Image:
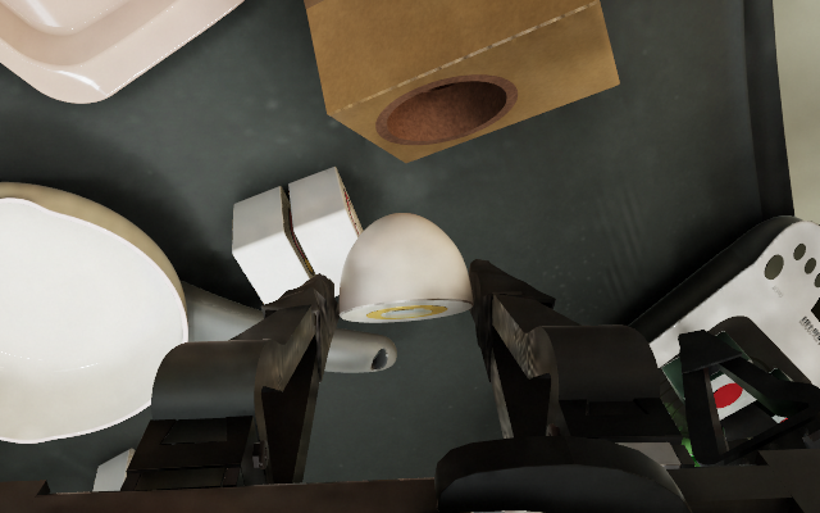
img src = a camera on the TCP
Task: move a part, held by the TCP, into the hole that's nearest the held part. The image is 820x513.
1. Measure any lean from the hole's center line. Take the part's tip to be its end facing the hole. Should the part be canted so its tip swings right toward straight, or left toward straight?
Left
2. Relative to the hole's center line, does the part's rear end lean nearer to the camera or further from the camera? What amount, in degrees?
Nearer, 2 deg
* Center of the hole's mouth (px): [446, 113]
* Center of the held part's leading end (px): [398, 215]
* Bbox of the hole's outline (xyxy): [386, 81, 506, 140]
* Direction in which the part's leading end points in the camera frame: [-0.08, -0.97, 0.23]
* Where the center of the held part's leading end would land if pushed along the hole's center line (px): [379, 127]
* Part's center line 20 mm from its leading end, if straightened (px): [412, 278]
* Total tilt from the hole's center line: 7 deg
